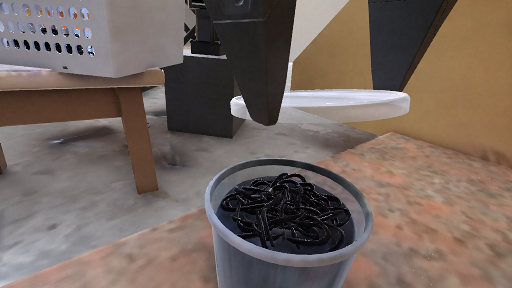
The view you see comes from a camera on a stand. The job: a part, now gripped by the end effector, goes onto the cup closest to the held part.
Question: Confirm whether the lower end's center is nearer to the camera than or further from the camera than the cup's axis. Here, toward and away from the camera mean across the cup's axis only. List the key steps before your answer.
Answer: Lower end at [313, 108], cup at [287, 193]
Gap along the axis ≈ 38.1 mm
Pushed straight on, it lands at [302, 174]
Its miss has a component of 21.6 px further from the camera
Scale that way ≈ 1.0 px/mm
Offset = 21.6 / 1.0 = 21.6 mm
Answer: Further

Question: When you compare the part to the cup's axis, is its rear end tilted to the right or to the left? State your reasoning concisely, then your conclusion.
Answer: Lower end at [313, 108]
10 mm back along its center line: [314, 87]
If it were straight, that would be at [316, 88]
The difference has a component of 2.9 px to the left
At about 2.1 px/mm, that's 2.9 / 2.1 = 1.4 mm
Its rear end leans asin(1.4 / 10) = 8° that way, so its lower end points to the right
Answer: Left

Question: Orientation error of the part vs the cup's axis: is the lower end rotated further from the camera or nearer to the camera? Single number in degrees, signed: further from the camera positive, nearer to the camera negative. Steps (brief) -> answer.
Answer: If it were straight, the part would be seen about 76° from end-on
It's seen about 83° from end-on
Its rear end leans 83 - 76 = 7° further from the camera, so its lower end points nearer to the camera
Answer: -7

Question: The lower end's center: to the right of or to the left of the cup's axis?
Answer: Right
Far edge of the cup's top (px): [294, 158]
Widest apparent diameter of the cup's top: 171 px
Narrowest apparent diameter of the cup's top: 100 px
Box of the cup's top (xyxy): [204, 157, 373, 260]
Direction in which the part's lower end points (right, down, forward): [0.04, 0.97, 0.26]
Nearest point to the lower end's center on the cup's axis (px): [297, 119]
